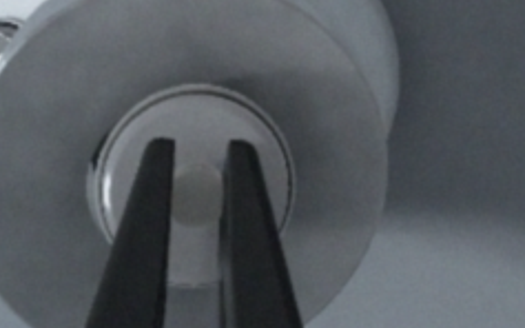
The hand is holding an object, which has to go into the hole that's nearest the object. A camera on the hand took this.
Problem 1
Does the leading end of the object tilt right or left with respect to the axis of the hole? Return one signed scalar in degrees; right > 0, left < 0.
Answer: 1.0
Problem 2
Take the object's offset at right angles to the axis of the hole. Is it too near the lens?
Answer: Yes
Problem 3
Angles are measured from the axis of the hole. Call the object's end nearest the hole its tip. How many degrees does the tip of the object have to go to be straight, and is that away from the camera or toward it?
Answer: 16.4°, toward the camera
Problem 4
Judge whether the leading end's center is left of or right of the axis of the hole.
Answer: Right
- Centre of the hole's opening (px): x=181, y=184
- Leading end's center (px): x=195, y=181
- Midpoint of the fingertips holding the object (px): x=199, y=154
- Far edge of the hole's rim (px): x=192, y=268
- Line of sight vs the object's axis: 8.2°
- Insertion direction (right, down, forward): [-0.16, -0.21, 0.96]
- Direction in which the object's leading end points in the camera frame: [-0.11, 0.07, 0.99]
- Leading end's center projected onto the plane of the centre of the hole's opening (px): x=192, y=161
